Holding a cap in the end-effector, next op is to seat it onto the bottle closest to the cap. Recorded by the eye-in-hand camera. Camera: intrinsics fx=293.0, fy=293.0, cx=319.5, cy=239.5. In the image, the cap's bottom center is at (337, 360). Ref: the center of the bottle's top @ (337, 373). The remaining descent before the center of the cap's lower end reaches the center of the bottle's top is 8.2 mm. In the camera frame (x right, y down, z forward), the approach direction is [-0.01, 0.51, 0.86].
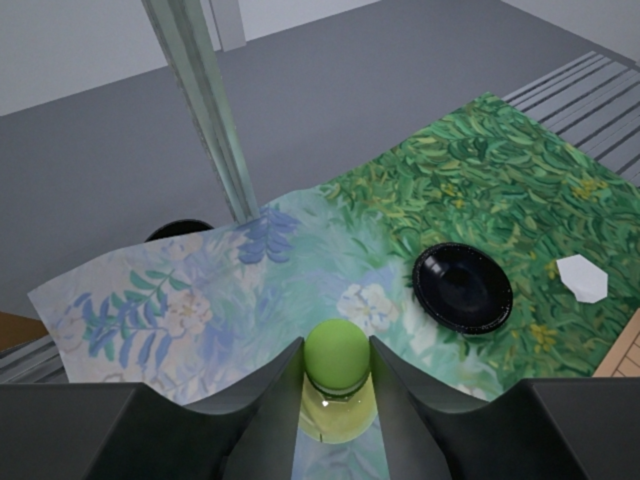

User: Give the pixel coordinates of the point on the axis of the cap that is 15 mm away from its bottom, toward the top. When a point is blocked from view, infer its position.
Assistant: (337, 354)
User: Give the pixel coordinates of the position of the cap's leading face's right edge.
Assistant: (371, 359)
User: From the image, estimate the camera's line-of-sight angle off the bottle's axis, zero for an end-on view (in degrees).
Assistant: 7.5°
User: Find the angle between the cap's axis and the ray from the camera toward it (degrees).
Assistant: 9.5°
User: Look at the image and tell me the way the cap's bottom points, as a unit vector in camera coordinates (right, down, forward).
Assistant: [0.07, 0.53, 0.85]
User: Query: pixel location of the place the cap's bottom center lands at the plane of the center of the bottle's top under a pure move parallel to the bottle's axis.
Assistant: (336, 362)
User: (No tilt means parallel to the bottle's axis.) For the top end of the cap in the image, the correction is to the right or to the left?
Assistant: right
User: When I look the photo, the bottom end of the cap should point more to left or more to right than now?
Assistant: left
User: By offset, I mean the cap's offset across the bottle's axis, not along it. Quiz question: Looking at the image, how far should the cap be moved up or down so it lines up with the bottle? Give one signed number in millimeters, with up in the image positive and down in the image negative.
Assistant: -5 mm
